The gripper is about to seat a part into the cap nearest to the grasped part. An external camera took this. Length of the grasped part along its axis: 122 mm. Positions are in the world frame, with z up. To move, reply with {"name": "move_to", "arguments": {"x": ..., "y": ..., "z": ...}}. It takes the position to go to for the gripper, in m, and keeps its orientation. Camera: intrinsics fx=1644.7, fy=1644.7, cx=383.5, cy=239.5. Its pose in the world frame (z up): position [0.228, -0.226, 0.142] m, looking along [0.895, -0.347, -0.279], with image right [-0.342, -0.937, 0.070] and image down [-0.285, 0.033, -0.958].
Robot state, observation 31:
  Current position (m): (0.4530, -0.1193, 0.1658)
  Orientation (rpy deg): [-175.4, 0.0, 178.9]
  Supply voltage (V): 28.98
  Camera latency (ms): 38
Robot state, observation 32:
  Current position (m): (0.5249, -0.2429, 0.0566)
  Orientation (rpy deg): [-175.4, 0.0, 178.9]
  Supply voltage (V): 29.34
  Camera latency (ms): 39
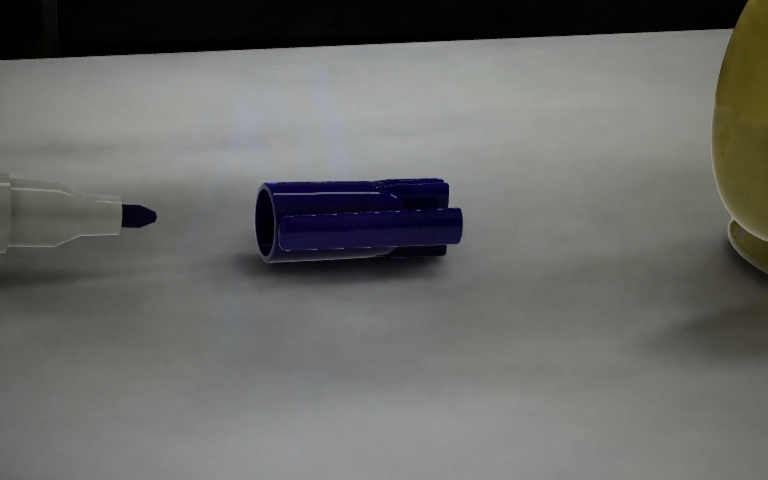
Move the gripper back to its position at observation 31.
{"name": "move_to", "arguments": {"x": 0.4530, "y": -0.1193, "z": 0.1658}}

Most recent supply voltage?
29.34 V
